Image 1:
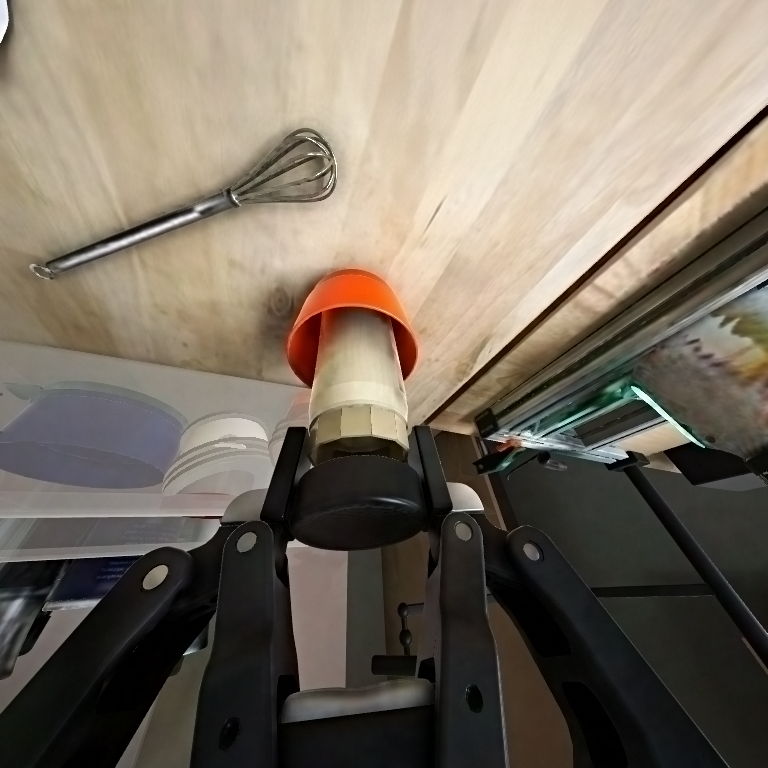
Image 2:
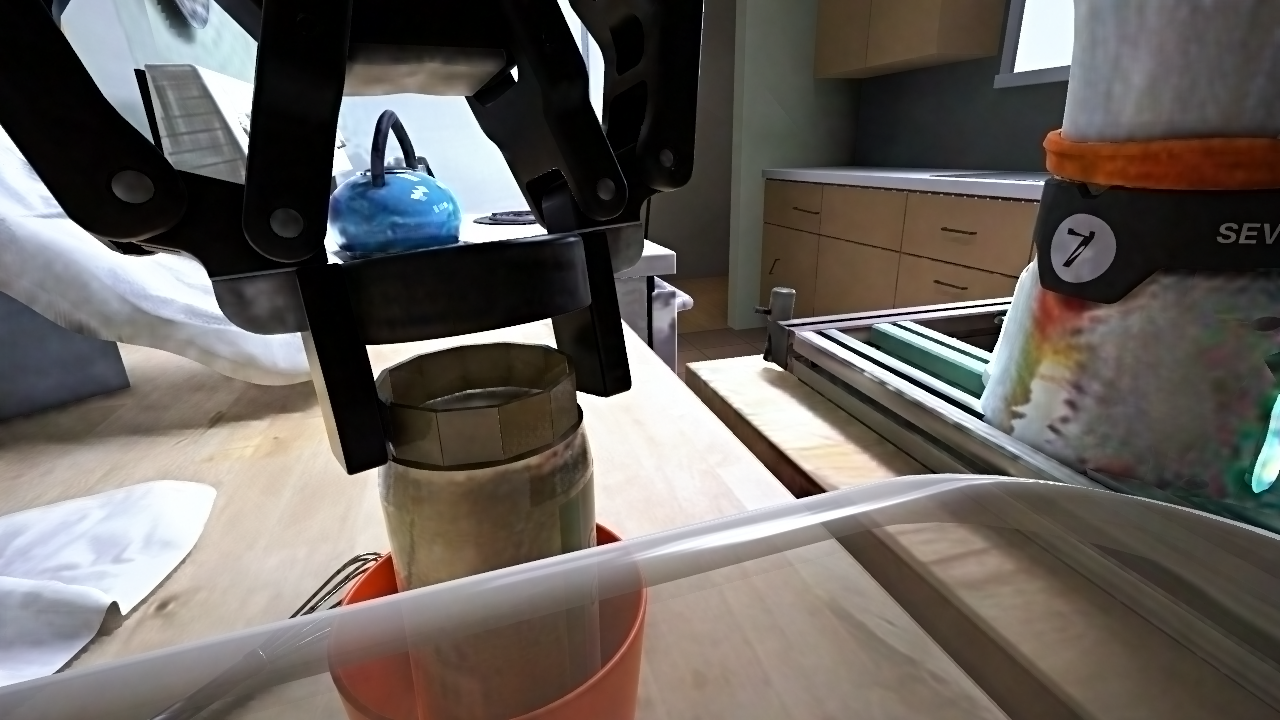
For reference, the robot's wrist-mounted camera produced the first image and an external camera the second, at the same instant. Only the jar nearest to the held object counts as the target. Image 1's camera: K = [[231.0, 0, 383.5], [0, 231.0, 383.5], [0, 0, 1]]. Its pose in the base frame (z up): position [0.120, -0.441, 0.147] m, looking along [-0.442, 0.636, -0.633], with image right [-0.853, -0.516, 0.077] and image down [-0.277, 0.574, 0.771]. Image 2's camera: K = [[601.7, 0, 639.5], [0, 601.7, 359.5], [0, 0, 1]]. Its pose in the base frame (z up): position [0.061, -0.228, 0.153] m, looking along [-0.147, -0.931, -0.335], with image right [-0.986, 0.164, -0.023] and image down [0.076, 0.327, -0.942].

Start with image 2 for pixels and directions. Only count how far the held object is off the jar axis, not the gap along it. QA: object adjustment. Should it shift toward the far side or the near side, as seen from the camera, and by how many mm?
Far side, 2.1 mm
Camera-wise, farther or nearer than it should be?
Nearer
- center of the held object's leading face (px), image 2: (476, 322)
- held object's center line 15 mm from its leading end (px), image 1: (360, 530)
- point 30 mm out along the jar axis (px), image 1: (360, 542)
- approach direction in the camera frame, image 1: [-0.08, -0.77, 0.63]
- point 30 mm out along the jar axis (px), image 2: (460, 230)
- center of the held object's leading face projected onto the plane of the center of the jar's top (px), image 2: (482, 373)
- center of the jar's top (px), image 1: (359, 458)
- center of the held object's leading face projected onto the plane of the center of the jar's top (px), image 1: (360, 460)
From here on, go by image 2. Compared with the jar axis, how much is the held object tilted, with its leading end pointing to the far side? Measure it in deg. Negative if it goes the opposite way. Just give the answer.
-8
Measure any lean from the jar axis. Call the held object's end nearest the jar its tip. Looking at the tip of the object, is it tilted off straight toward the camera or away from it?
Toward
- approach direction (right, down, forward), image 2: [0.02, 0.94, 0.33]
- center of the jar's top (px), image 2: (477, 371)
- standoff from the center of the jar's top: 11.4 mm
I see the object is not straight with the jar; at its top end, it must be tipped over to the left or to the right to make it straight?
It must be tipped to the right.
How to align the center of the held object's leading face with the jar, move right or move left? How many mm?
left, 0.9 mm
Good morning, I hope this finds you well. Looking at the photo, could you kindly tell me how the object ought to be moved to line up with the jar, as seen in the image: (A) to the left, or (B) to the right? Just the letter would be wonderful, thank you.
A
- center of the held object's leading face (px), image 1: (360, 487)
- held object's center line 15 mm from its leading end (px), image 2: (462, 249)
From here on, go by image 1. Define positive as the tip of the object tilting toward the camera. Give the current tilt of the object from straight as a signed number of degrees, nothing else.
-9
